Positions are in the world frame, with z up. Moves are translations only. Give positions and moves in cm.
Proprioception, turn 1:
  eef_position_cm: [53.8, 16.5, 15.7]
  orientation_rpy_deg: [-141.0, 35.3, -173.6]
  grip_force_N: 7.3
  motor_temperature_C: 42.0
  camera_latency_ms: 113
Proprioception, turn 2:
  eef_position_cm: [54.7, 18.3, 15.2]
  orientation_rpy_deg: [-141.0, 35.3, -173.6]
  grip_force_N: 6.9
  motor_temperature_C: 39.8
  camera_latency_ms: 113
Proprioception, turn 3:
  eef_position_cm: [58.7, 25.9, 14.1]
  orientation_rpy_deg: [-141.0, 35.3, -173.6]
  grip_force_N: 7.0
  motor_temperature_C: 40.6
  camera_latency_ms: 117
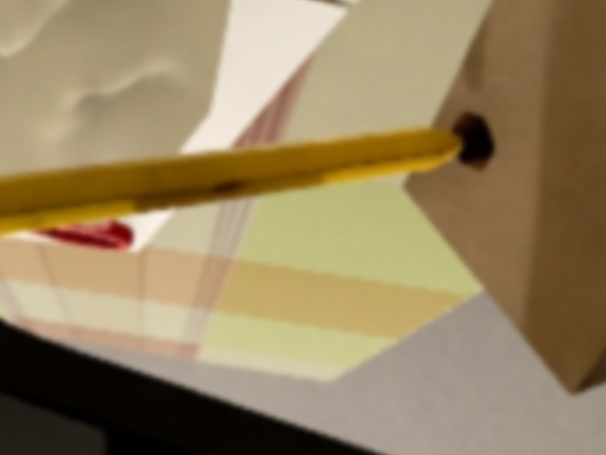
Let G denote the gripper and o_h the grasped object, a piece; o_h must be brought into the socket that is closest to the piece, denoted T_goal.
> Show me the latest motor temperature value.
40.6 C

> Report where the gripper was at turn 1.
[53.8, 16.5, 15.7]

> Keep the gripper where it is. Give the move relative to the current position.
[0.0, 0.0, 0.0]
